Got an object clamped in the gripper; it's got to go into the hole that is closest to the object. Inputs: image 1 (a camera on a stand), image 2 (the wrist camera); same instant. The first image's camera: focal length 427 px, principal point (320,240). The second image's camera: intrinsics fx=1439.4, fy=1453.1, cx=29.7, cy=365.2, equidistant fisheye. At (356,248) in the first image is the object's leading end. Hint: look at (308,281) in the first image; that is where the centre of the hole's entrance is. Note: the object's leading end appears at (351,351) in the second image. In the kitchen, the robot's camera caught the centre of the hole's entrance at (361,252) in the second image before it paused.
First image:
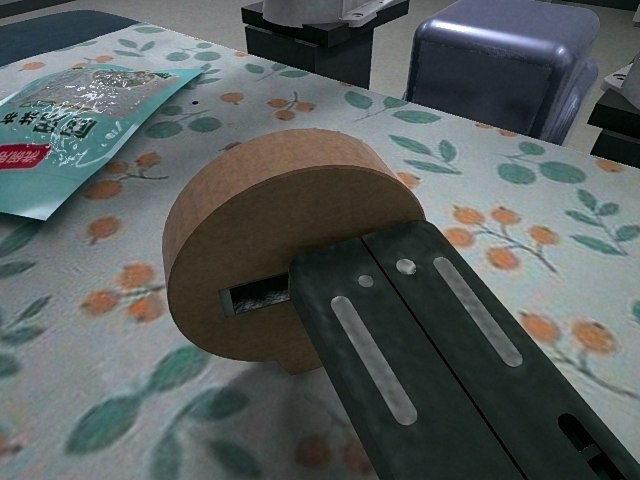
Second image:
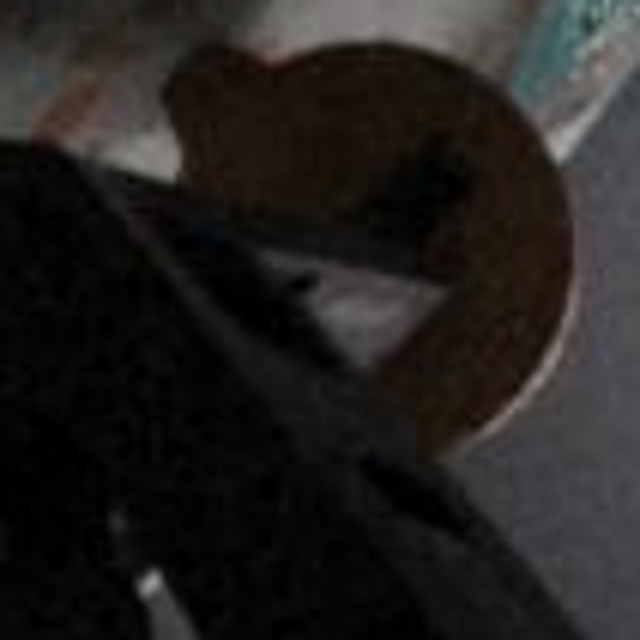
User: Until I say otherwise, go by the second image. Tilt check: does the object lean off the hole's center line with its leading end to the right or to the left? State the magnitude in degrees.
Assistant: Right, 9°
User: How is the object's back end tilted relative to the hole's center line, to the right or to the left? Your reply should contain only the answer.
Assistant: Left
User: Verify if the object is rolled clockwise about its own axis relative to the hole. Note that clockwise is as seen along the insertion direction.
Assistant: Yes
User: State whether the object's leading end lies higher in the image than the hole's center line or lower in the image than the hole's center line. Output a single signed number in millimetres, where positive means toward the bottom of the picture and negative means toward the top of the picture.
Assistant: 25
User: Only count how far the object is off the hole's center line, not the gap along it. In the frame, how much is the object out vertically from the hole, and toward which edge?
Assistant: 25 mm, toward the bottom edge
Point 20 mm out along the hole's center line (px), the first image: (325,319)
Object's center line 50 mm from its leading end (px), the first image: (432,361)
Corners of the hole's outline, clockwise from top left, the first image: (228,288), (380,249), (377,275), (234,313)
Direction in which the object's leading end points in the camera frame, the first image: [-0.42, -0.70, 0.58]
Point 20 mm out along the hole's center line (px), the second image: (344,245)
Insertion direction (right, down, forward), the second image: [0.42, 0.00, 0.91]
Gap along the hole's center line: 5 mm
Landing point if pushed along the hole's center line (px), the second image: (354,351)
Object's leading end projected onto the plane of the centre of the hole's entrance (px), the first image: (352,240)
